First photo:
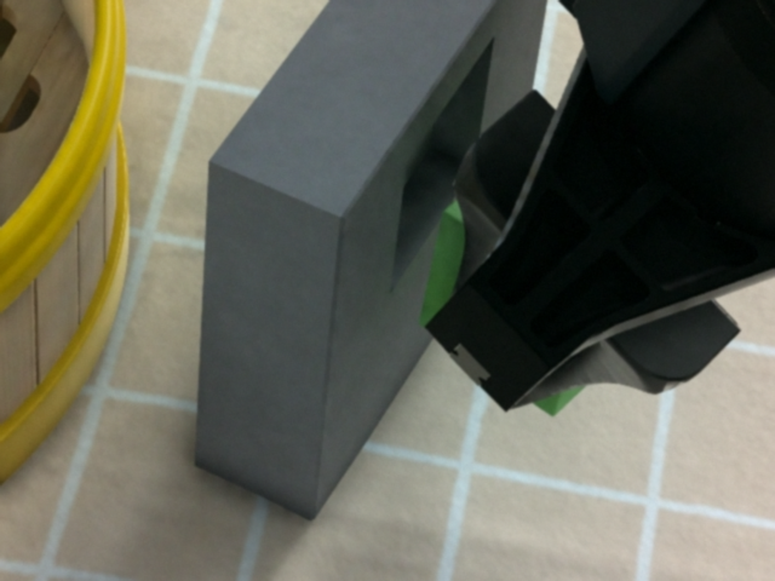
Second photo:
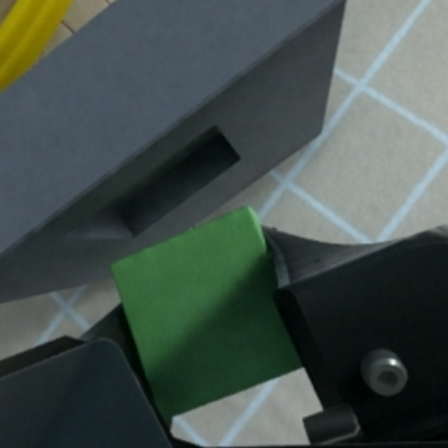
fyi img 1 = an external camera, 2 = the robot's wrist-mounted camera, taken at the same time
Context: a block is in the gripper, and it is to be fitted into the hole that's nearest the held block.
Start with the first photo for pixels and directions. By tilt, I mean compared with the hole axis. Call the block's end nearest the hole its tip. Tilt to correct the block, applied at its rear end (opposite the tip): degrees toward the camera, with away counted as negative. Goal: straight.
-7°
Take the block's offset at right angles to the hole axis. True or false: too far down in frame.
True
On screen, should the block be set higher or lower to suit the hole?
higher
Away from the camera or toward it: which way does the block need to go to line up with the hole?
toward
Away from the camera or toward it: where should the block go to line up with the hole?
Toward it
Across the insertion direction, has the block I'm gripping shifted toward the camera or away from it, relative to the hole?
It has shifted away from the camera.
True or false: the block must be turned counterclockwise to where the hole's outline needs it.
True
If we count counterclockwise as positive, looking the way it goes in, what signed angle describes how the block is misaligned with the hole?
-2°
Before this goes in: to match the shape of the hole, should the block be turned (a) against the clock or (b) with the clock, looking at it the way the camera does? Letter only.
a
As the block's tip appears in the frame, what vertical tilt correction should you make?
Tip tilted down
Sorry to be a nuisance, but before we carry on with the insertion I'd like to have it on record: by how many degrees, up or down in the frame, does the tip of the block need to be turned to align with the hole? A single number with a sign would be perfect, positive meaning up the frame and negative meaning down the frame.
-10°
